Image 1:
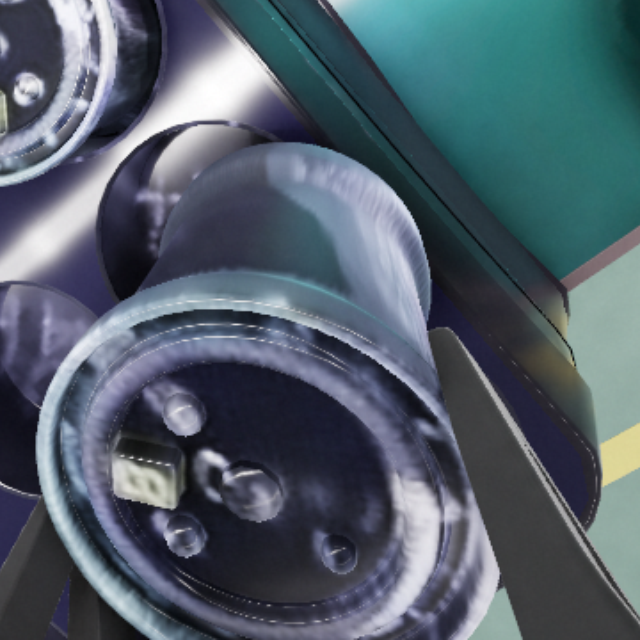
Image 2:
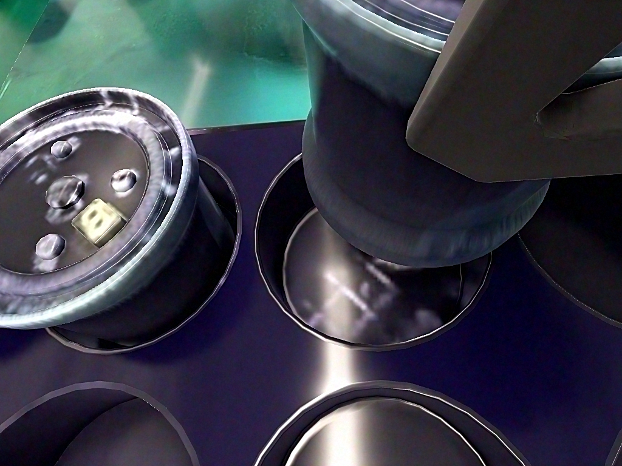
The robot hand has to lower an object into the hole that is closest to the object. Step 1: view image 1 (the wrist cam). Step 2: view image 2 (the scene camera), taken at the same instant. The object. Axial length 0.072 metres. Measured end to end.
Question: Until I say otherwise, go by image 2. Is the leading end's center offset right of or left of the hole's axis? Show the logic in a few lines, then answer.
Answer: Leading end at (415, 161), hole at (368, 225)
Gap along the axis ≈ 7.5 mm
Pushed straight in, it lands at (413, 175)
Its miss has a component of 38.0 px right
Scale that way ≈ 3.15 px/mm
Offset = 38.0 / 3.15 = 12.1 mm
So: right
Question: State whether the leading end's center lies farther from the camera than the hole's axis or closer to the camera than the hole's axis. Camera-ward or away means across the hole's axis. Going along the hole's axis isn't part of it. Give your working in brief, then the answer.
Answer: Image 2: leading end at (415, 161), hole at (368, 225)
Image 1: leading end at (291, 261), hole at (212, 243)
Let g be the gap along the axis, d the offset away from image 2's camera, and s the offset to the right in image 2
s ≈ 12.1 mm
In image 2 it looks 20.6 mm out along the axis: 0.47 g + 0.88 d - 0.1 s = 20.6
In image 1 it looks -6.7 mm out along the axis: 0.43 g - 0.76 d + 0.49 s = -6.7
Solving: g = 7.4 mm, d = 20.8 mm
So: farther
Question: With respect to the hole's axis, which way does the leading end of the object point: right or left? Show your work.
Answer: Leading end at (415, 161)
10 mm back along its center line: (423, 142)
If it were straight, that would be at (420, 140)
The difference has a component of 3.1 px right
At about 3.55 px/mm, that's 3.1 / 3.55 = 0.9 mm
Its rear end leans asin(0.9 / 10) = 5° that way, so its leading end points left
So: left
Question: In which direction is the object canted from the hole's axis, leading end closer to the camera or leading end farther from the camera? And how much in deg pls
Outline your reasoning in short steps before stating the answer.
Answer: Leading end at (415, 161)
10 mm back along its center line: (423, 142)
If it were straight, that would be at (420, 140)
The difference has a component of 1.9 px closer to the camera
At about 2.7 px/mm, that's 1.9 / 2.7 = 0.7 mm
Its rear end leans asin(0.7 / 10) = 4° that way, so its leading end points farther from the camera
So: 4° farther
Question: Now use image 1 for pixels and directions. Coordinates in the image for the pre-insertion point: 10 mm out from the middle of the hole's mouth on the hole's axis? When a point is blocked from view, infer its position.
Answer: (205, 257)
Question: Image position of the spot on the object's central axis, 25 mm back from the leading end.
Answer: (281, 317)
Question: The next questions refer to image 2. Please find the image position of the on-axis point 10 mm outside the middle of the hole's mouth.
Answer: (368, 209)
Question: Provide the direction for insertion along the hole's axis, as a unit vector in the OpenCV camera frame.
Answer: [0.12, 0.45, 0.88]
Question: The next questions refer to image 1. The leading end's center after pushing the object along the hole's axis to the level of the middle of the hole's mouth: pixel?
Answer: (292, 250)
